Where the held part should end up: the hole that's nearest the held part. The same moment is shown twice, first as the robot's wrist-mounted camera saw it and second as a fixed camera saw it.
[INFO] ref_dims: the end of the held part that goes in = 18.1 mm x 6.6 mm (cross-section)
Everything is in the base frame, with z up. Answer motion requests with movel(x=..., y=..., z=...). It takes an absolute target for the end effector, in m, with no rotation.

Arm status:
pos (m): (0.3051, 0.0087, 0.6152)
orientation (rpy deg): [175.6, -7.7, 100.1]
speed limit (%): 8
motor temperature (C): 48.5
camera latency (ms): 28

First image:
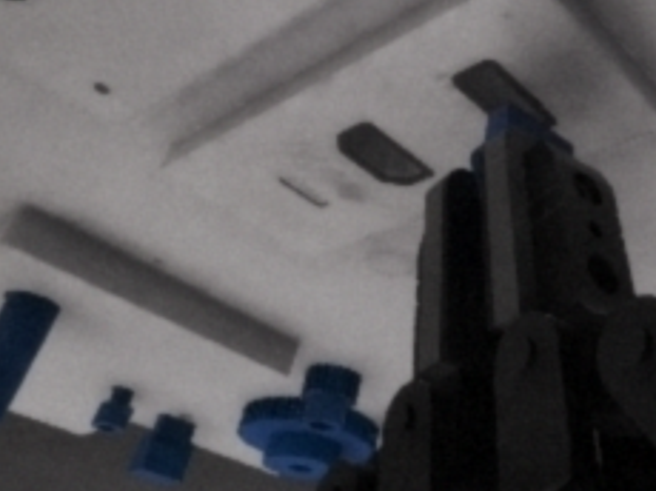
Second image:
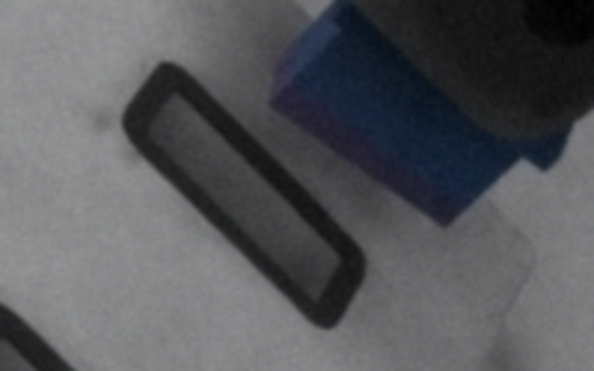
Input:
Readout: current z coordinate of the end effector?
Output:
0.6152 m
